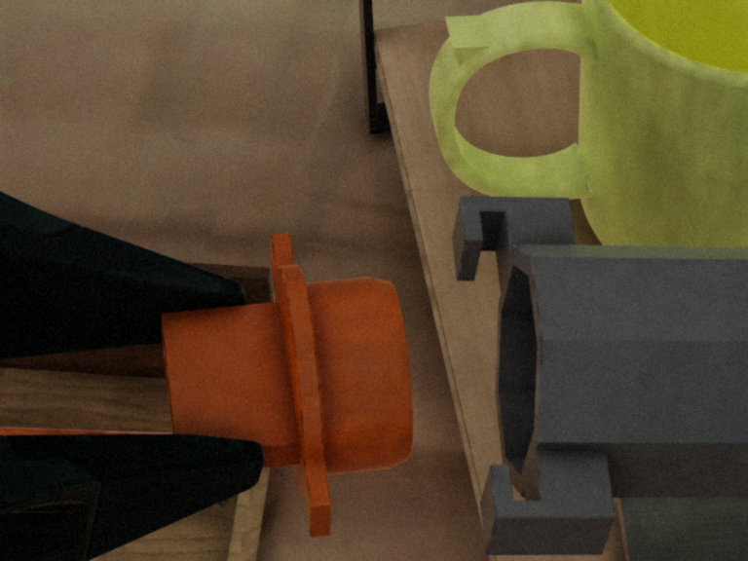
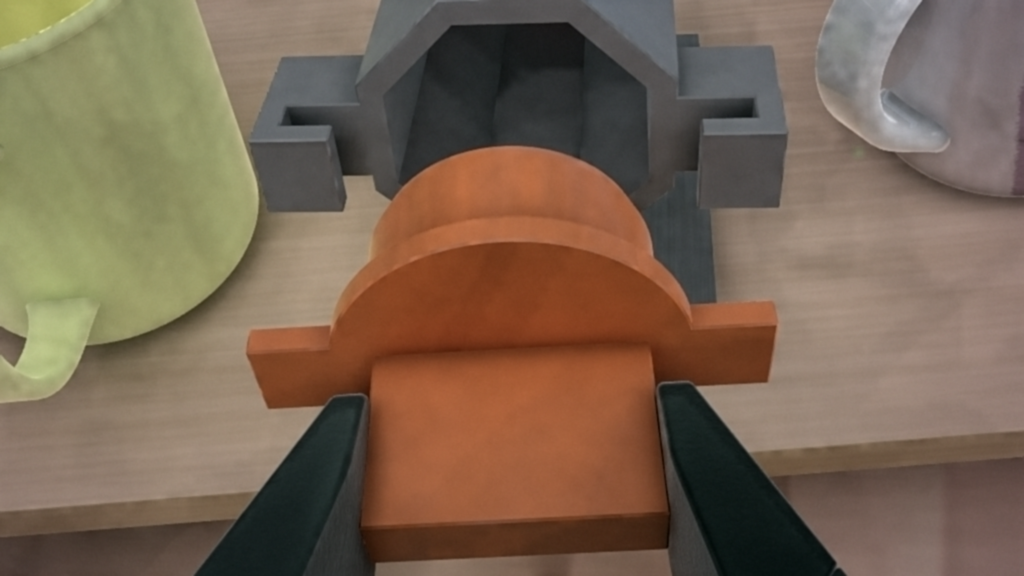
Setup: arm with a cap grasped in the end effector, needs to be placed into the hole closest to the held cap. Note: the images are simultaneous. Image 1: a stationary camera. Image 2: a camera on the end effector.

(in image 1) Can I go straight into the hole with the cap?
No. Swing the cap's back end 6 degrees up in the image, pivoting on its leading end. Then push it straight in.

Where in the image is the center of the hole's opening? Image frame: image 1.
[517, 369]

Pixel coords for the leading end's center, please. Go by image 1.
[399, 370]

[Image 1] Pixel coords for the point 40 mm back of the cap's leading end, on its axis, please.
[198, 390]

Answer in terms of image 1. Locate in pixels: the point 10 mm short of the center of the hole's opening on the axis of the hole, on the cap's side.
[467, 368]

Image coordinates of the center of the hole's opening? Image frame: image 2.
[518, 139]

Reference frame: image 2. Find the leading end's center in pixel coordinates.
[510, 243]

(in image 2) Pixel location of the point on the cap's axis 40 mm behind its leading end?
[515, 493]

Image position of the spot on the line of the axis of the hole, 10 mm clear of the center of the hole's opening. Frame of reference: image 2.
[514, 179]

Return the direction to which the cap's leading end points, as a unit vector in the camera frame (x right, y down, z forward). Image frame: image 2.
[-0.02, -0.74, 0.67]

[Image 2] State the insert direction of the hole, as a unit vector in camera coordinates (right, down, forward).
[0.07, -0.69, 0.72]

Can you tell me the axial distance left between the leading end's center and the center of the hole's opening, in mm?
24 mm

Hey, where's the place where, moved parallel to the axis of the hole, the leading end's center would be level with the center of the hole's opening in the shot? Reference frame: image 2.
[521, 140]

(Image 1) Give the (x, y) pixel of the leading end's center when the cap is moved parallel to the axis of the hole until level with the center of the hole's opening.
[516, 371]

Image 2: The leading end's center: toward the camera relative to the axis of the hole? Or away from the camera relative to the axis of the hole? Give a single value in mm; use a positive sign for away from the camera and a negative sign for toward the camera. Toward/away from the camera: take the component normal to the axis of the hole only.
0
